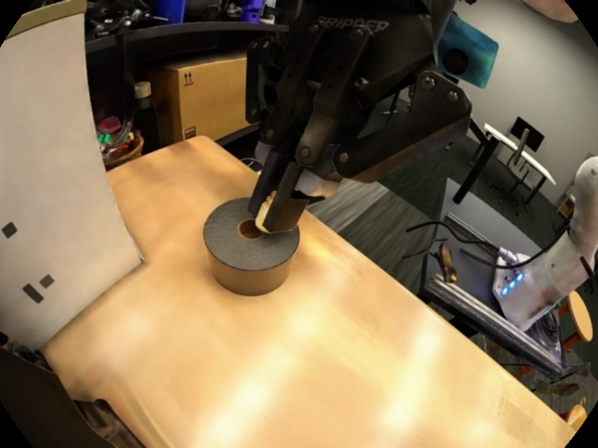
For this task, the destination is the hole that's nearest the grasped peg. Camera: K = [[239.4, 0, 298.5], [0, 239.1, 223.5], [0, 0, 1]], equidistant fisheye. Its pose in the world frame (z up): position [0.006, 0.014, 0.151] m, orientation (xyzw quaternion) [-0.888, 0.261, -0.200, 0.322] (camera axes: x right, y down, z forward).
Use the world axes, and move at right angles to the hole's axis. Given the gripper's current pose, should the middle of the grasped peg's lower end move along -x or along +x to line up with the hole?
-x
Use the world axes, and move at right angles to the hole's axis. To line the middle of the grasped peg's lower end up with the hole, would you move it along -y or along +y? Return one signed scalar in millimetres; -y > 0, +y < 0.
-6.0
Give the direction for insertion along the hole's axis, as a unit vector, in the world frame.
[0.00, 0.00, -1.00]
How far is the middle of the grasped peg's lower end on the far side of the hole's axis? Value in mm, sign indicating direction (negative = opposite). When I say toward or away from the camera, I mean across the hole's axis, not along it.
-1.8
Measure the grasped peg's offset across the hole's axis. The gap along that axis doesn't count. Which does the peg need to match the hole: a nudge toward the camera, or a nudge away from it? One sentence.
It needs a nudge away from the camera.
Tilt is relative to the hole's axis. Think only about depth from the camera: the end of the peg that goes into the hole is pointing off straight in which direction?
Toward the camera
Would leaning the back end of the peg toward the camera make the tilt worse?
No
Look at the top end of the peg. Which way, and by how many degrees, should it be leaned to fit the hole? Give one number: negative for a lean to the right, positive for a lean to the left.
+14°
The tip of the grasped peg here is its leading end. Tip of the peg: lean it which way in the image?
Right
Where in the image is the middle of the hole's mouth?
(251, 228)
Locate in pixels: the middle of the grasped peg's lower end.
(266, 226)
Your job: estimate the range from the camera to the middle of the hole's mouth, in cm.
13.9 cm
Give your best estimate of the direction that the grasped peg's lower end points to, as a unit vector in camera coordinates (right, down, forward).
[-0.39, 0.82, 0.41]
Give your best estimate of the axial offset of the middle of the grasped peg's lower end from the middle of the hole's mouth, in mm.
4.9 mm
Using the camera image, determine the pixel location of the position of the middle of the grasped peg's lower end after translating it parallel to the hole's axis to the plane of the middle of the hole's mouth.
(265, 232)
